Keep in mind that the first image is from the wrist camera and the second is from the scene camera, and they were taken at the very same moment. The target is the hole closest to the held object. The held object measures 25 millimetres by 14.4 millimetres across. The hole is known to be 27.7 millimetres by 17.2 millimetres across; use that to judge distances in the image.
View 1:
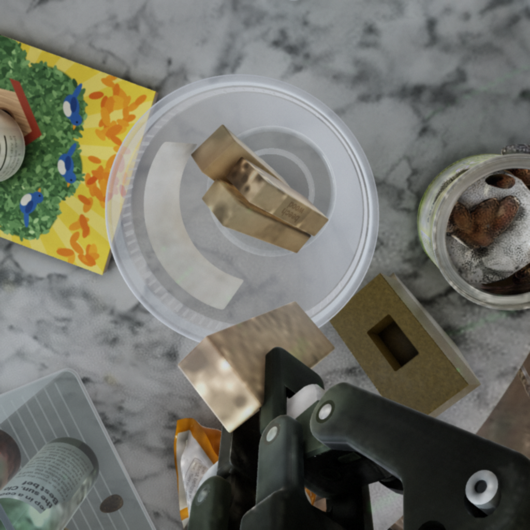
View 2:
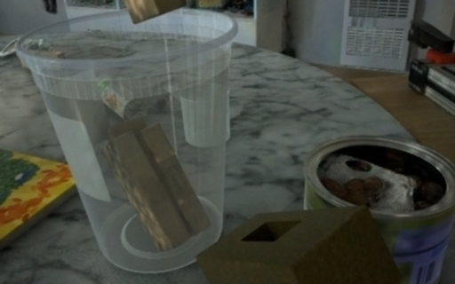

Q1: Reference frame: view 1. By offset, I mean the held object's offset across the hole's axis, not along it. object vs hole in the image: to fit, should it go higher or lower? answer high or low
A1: high

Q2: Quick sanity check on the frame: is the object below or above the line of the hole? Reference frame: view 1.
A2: Below

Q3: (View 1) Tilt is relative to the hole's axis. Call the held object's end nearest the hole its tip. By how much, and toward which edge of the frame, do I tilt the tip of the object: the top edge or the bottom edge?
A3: 13° toward the bottom edge

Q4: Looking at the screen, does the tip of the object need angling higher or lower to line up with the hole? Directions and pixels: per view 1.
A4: Lower

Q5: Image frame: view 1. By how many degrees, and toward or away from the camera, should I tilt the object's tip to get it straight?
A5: 11 degrees, toward the camera.
